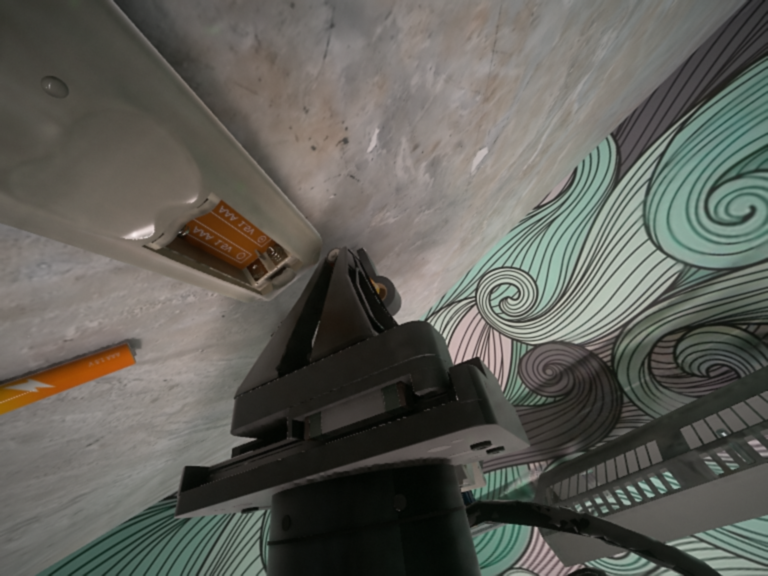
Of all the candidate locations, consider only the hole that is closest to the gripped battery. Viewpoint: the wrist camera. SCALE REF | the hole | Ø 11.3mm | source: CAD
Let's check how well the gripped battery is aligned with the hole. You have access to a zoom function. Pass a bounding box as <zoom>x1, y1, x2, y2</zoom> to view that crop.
<zoom>320, 250, 420, 350</zoom>
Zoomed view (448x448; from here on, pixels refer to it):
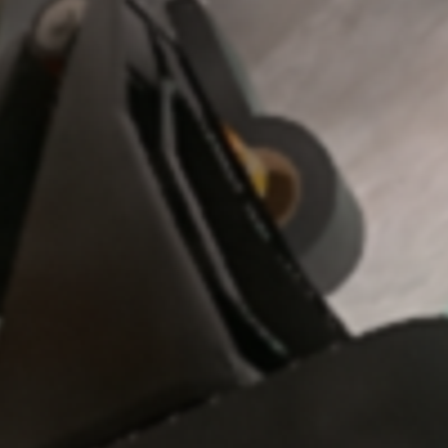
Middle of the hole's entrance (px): (256, 191)
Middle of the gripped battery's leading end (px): (235, 190)
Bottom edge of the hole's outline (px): (256, 229)
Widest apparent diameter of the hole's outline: 77 px
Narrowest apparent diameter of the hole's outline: 73 px
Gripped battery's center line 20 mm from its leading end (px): (164, 120)
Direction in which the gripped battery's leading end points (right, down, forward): [0.43, 0.46, 0.78]
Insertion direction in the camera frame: [0.18, 0.24, 0.95]
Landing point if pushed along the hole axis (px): (246, 201)
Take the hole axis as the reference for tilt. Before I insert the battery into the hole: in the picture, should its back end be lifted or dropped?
Dropped
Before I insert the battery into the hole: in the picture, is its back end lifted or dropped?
Lifted
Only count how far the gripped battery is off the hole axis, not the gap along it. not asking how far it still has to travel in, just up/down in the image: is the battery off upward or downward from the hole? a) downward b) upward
a
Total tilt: 22 degrees
